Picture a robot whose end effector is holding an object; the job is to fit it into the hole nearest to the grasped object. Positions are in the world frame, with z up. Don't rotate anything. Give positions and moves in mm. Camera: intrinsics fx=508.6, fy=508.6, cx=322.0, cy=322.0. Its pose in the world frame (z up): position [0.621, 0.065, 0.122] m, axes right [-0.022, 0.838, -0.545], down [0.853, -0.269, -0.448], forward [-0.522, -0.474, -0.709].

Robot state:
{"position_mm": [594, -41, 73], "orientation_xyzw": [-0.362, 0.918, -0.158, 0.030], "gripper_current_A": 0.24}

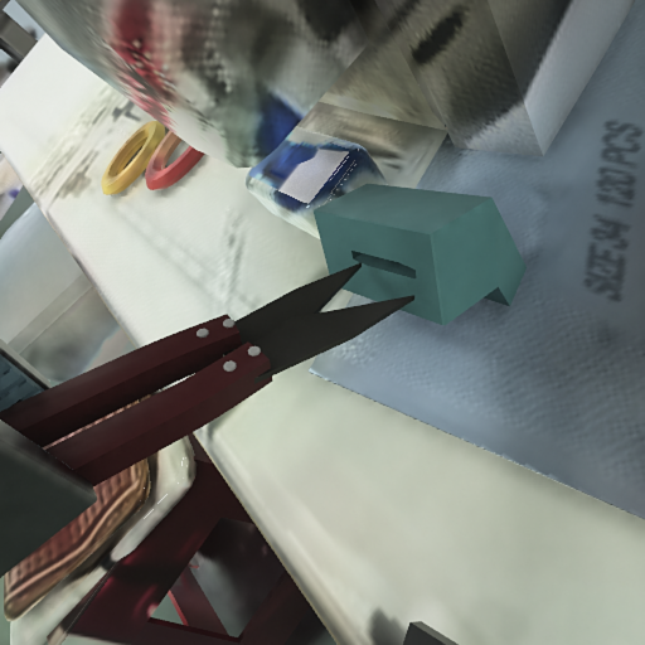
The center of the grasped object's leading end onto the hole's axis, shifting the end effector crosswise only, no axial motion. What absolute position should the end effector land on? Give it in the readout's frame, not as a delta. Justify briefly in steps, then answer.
Now at [594, -41, 73]
Move by [-4, -2, 2]
x: 594 - 4 = 590
y: -41 - 2 = -43
z: 73 + 2 = 75
Answer: [590, -43, 75]
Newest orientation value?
[-0.362, 0.918, -0.158, 0.030]
